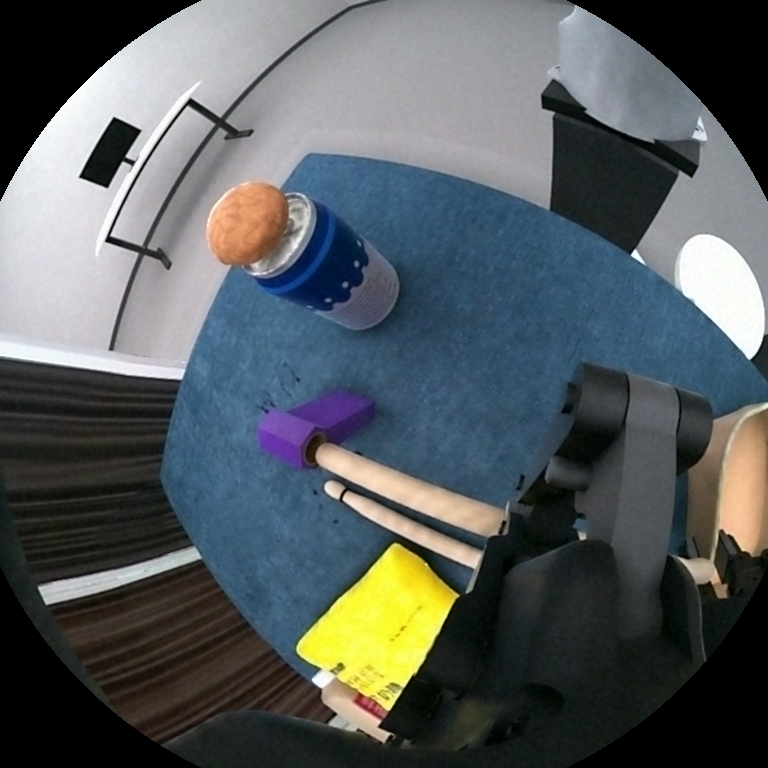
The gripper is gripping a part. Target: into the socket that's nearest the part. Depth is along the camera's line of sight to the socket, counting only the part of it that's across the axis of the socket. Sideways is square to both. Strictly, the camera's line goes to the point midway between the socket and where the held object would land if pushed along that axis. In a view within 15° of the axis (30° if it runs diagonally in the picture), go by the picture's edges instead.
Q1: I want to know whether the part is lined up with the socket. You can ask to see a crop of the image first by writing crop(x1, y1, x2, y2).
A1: crop(270, 390, 410, 530)
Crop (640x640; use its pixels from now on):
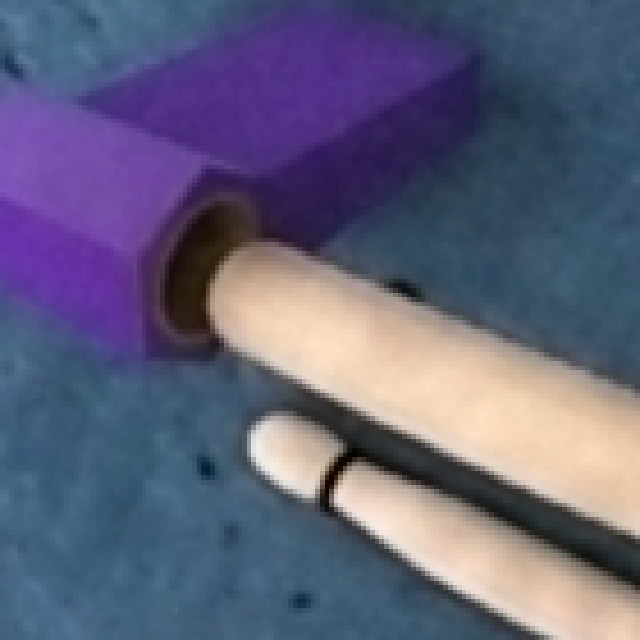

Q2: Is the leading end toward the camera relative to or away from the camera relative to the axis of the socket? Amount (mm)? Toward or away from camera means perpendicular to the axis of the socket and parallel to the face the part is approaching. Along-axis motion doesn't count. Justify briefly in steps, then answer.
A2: Leading end at (232, 284), socket at (208, 269)
Gap along the axis ≈ 1.7 mm
Pushed straight in, it lands at (223, 279)
Its miss has a component of 17.2 px away from the camera
Scale that way ≈ 4.17 px/mm
Offset = 17.2 / 4.17 = 4.1 mm
Answer: Away, 4.1 mm

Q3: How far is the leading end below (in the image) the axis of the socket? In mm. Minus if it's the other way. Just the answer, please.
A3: 0.6

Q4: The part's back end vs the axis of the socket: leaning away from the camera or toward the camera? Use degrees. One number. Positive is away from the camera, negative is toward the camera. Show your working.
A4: If it were straight, the part would be seen about 57° from end-on
It's seen about 52° from end-on
Its back end leans 57 - 52 = 5° toward the camera, so its leading end points away from the camera
Answer: -5

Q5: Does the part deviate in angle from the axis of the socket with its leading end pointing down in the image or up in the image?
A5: Up

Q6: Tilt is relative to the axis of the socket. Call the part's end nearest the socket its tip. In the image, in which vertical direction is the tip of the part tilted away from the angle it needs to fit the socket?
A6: Up

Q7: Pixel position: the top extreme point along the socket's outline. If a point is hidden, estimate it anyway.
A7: (236, 203)

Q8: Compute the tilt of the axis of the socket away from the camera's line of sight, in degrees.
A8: 56 degrees

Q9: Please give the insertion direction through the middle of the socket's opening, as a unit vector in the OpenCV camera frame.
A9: [-0.88, -0.22, 0.43]

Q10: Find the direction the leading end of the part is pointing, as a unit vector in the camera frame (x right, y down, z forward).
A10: [-0.84, -0.21, 0.51]

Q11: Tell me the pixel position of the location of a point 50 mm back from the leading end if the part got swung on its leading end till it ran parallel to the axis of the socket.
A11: (569, 419)
